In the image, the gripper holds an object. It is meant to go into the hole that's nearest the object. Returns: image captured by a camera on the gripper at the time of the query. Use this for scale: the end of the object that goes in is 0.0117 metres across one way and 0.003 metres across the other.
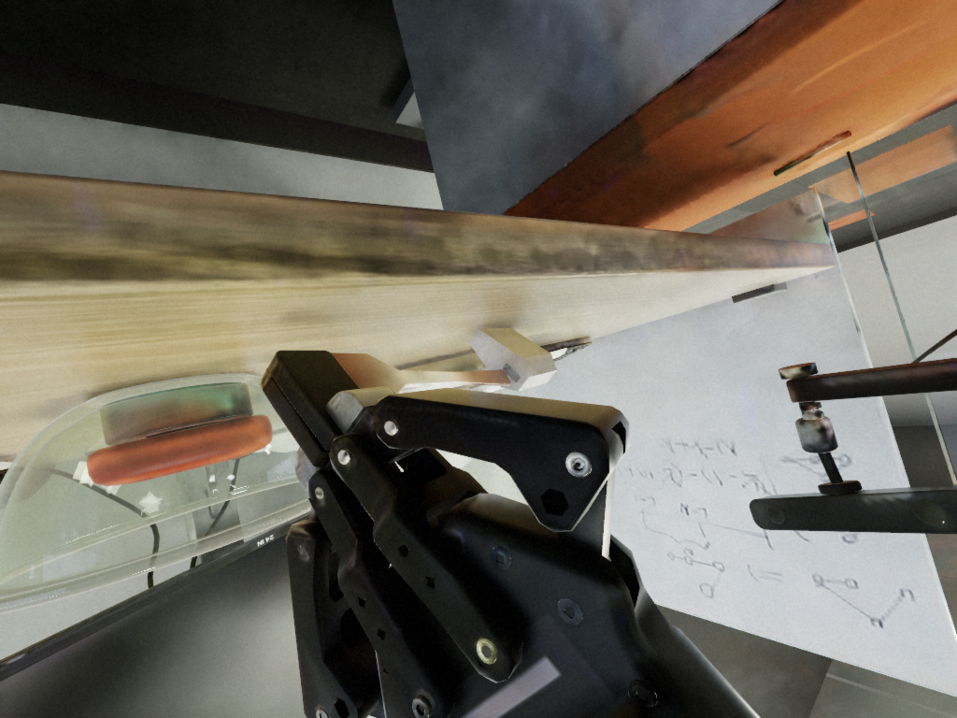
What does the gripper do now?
Tilt the object's rear end 5° down in the image and 4° farther from the camera, pivoting on its leading end. Turn it 14° counterclockwise, as seen from its rear end. Move the object 2.5 mm up in the image and 2.0 mm closer to the camera. Then push it straight in.
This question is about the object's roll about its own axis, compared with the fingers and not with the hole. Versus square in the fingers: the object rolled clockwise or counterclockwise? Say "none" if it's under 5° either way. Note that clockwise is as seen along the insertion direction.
clockwise
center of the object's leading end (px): [506, 377]
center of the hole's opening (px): [511, 372]
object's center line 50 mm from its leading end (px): [466, 378]
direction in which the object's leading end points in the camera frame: [0.50, 0.04, 0.86]
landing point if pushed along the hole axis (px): [509, 377]
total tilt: 7°
